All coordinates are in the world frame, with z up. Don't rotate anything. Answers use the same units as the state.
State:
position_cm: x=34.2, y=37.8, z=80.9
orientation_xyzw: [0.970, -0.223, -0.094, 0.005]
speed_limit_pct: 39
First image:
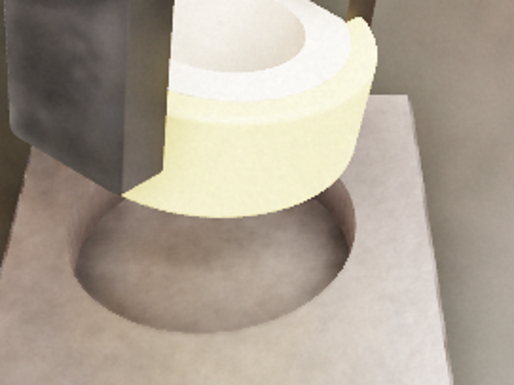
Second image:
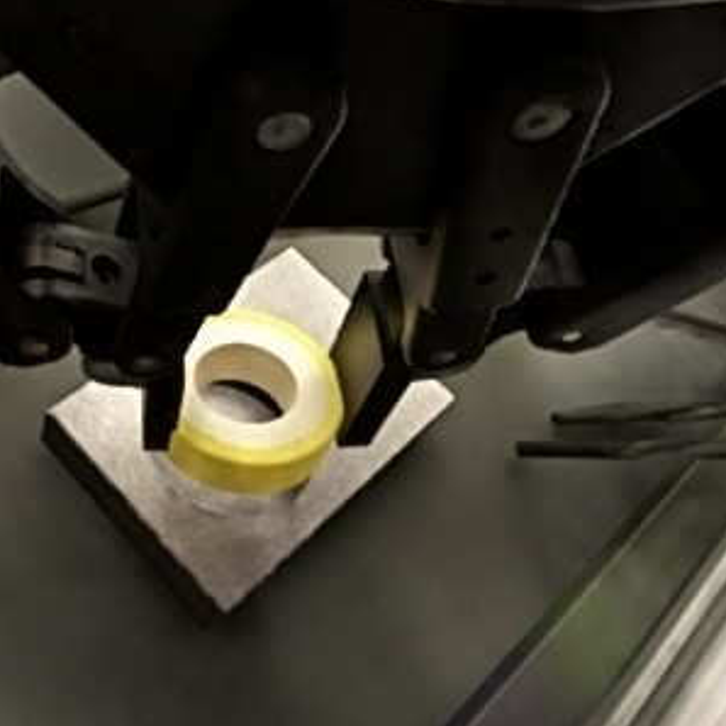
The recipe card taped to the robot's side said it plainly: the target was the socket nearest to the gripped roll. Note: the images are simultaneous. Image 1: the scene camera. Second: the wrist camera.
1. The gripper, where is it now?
x=34.2, y=37.8, z=80.9
